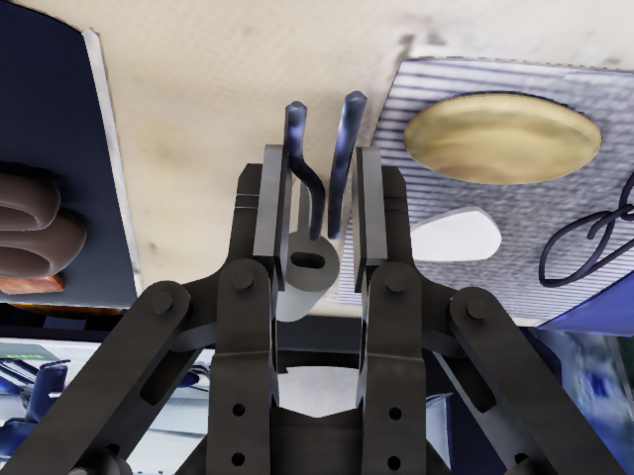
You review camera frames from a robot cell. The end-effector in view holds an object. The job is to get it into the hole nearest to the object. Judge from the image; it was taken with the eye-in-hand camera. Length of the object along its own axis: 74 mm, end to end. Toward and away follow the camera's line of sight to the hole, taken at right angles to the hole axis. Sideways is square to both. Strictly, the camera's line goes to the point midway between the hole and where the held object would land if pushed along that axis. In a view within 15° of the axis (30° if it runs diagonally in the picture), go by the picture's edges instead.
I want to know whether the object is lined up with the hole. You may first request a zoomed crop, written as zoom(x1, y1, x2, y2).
zoom(270, 160, 430, 320)
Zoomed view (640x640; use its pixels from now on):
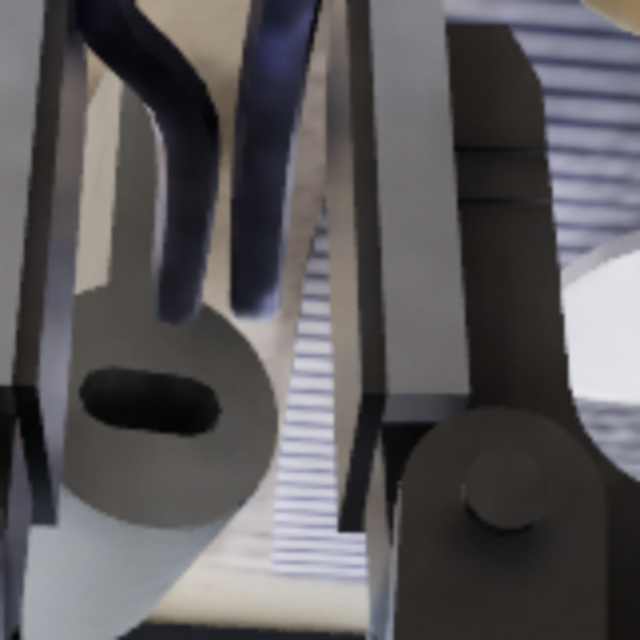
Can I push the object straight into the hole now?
No. Swing the object's back end 13° right and 8° away from the camera, pivoting on its leading end. Move the object 3.8 mm toward the camera. Then slide it straight in.
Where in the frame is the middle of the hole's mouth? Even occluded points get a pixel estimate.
(151, 401)
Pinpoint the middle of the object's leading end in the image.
(213, 313)
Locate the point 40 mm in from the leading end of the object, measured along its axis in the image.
(242, 61)
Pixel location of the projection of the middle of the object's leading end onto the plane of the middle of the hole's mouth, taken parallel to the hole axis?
(170, 374)
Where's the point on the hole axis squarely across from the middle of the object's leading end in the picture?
(193, 340)
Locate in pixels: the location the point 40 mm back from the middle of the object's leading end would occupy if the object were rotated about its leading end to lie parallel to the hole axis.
(380, 74)
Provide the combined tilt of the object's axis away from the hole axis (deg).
15°
